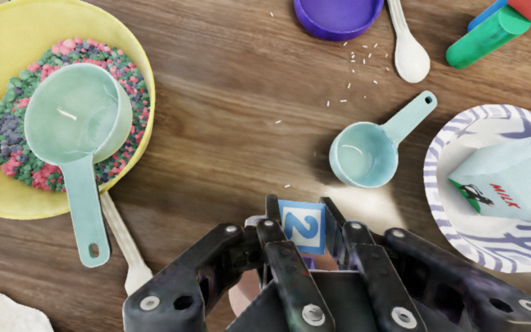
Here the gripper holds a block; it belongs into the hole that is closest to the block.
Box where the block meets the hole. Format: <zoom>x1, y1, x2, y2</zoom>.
<zoom>220, 180, 350, 310</zoom>
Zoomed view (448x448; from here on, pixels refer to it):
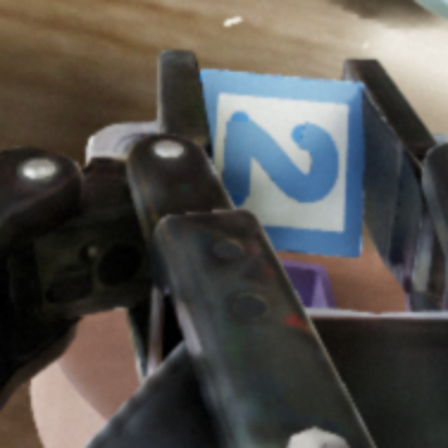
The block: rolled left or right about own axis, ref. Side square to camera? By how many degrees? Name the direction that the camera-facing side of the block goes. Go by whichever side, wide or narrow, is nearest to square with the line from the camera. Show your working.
Across its leading end, its midline runs from (181, 236) to (340, 250)
Square to the camera, that would run from (181, 235) to (342, 251)
So it's rolled about 9° right
Final answer: right, 9°
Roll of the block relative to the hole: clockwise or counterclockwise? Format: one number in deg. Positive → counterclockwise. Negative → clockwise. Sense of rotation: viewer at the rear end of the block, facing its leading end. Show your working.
Across its leading end, its midline runs from (181, 236) to (340, 250)
Matched to the hole, that would run from (181, 236) to (340, 250)
So it's rolled about 0°
Final answer: 0
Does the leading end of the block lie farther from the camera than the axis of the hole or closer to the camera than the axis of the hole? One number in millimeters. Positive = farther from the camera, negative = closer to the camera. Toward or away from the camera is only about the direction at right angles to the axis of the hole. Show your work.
Leading end at (261, 243), hole at (250, 310)
Gap along the axis ≈ 14.6 mm
Pushed straight in, it lands at (248, 309)
Its miss has a component of 0.2 px farther from the camera
Scale that way ≈ 3.22 px/mm
Offset = 0.2 / 3.22 = 0.1 mm
Final answer: 0.1
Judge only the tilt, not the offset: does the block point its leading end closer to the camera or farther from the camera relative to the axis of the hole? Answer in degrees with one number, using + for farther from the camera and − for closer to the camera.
-27
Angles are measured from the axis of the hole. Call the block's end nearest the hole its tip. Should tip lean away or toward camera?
away
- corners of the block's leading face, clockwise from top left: (176, 229), (322, 242), (363, 260), (187, 244)
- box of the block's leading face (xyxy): [176, 229, 363, 260]
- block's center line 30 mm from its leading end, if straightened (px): (290, 98)
